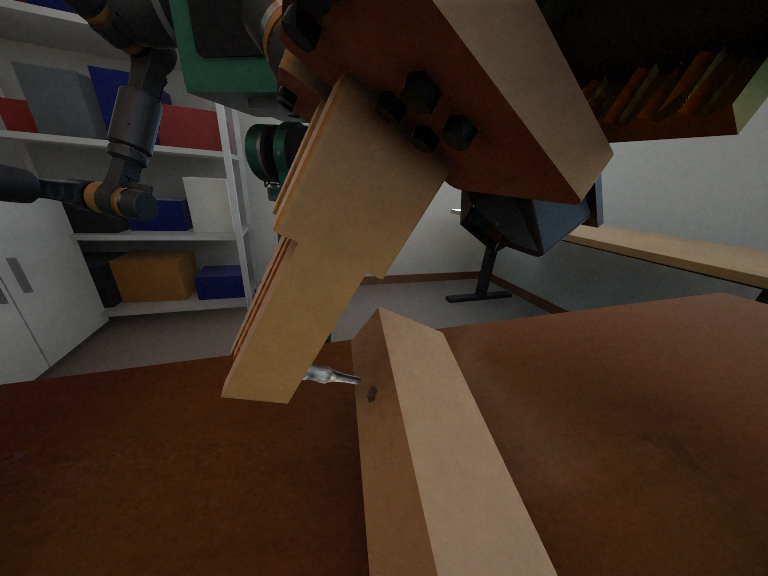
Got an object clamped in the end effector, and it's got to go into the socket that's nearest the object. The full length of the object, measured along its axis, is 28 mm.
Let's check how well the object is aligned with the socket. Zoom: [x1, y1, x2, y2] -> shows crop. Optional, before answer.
[280, 290, 420, 430]
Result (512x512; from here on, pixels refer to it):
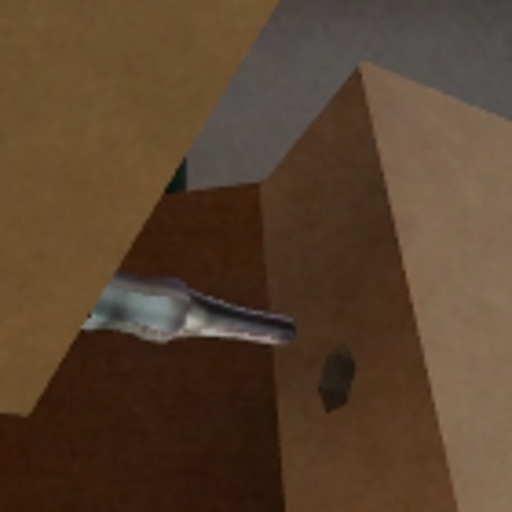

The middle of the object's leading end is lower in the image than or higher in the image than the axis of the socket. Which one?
higher

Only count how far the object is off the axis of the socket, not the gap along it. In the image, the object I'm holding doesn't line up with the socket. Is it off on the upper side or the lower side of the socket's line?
upper

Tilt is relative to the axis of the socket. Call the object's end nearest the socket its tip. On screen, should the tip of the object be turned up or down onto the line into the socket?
down

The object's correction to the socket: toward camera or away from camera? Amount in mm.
Away from camera, 1.5 mm.

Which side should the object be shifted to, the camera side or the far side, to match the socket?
The far side, 1.5 mm.
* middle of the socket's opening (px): (336, 377)
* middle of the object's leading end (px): (290, 332)
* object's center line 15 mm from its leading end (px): (113, 300)
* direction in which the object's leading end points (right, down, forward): [0.80, 0.34, 0.50]
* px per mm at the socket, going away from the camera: 6.3

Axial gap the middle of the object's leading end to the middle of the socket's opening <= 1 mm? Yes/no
no
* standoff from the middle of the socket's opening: 6.0 mm
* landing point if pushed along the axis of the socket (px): (352, 347)
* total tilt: 3.6°
